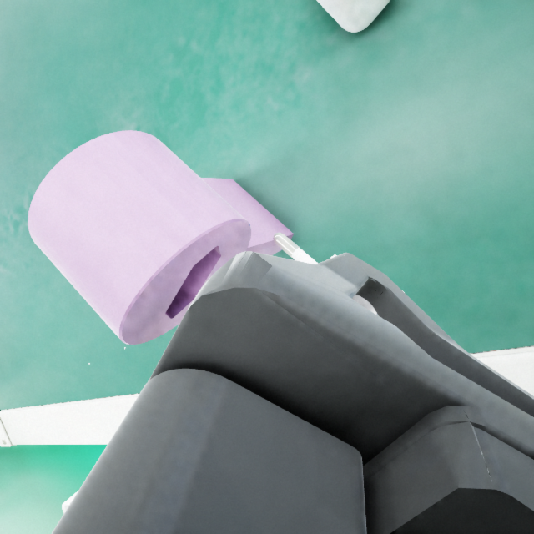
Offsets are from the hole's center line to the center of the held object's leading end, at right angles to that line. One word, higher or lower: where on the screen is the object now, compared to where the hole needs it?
higher

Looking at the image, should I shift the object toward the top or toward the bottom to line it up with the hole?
Shift it toward the bottom of the image.

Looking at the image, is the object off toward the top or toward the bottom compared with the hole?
It's off toward the top of the image.

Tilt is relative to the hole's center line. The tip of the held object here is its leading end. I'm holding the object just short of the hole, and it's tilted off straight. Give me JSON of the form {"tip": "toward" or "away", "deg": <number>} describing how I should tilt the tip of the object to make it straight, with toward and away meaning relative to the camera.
{"tip": "toward", "deg": 7}

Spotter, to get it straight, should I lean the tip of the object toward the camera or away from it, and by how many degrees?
Toward the camera, 7°

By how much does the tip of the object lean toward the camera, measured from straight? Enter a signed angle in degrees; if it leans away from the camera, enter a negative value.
-7°
